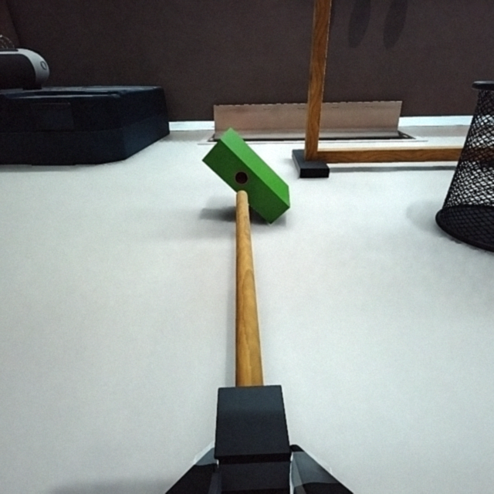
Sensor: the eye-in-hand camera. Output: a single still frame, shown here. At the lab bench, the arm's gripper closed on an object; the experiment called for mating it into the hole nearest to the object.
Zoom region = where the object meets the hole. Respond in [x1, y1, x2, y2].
[210, 150, 310, 250]
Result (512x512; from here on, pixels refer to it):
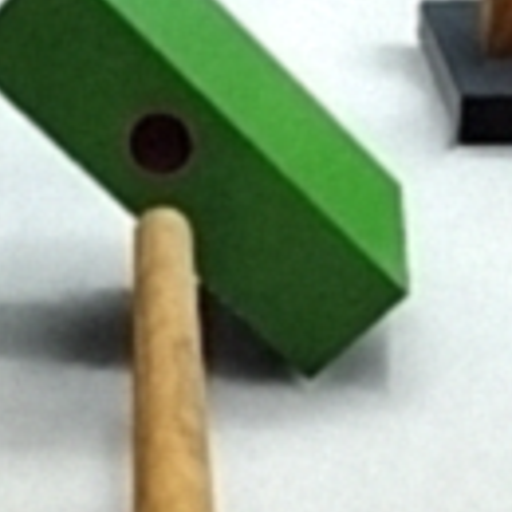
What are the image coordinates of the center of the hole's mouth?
[160, 144]
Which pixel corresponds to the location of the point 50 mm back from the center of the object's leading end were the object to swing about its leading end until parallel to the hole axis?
[113, 390]
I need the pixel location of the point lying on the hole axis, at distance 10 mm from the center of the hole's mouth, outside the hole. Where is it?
[152, 165]
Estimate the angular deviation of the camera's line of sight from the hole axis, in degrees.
18.6°
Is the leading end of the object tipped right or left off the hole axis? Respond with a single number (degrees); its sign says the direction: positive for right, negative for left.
-6.8
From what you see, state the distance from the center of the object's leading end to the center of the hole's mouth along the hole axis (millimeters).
20.1 mm
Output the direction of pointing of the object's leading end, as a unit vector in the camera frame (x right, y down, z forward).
[-0.03, -0.51, 0.86]
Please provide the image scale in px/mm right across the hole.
6.7
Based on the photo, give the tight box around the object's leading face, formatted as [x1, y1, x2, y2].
[133, 204, 190, 258]
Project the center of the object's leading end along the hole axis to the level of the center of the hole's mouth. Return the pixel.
[176, 184]
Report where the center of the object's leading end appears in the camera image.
[162, 231]
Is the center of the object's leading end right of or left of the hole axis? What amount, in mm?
Right, 4.3 mm
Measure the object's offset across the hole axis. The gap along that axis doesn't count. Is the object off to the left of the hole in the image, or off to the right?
It's off to the right.
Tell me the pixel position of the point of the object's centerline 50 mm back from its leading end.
[168, 391]
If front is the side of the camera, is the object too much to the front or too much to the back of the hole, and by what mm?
Too much to the back, 5.2 mm.
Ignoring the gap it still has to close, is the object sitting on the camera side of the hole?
No
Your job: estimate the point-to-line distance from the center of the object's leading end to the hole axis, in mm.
6.7 mm
